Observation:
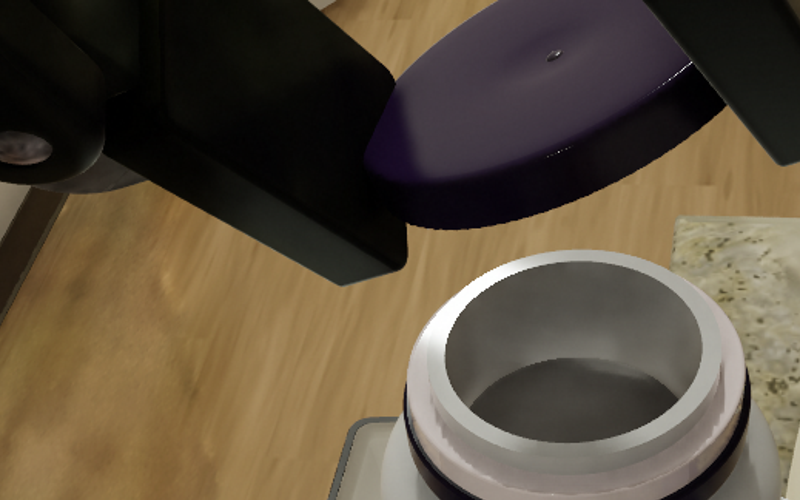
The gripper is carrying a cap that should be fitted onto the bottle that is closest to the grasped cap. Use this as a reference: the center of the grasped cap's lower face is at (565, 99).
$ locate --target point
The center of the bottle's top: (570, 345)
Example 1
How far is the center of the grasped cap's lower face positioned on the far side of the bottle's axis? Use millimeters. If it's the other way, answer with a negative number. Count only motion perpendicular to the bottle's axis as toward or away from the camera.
-0.1
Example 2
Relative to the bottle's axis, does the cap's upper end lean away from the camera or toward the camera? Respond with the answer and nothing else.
away
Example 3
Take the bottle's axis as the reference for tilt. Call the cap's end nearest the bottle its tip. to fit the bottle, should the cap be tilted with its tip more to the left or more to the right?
left
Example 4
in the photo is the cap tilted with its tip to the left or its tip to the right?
right
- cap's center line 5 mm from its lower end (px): (545, 51)
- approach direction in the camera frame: [0.20, 0.60, 0.77]
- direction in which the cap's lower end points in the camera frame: [0.49, 0.69, 0.53]
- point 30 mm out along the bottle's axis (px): (564, 122)
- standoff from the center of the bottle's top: 32.7 mm
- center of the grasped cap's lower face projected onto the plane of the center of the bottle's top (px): (571, 345)
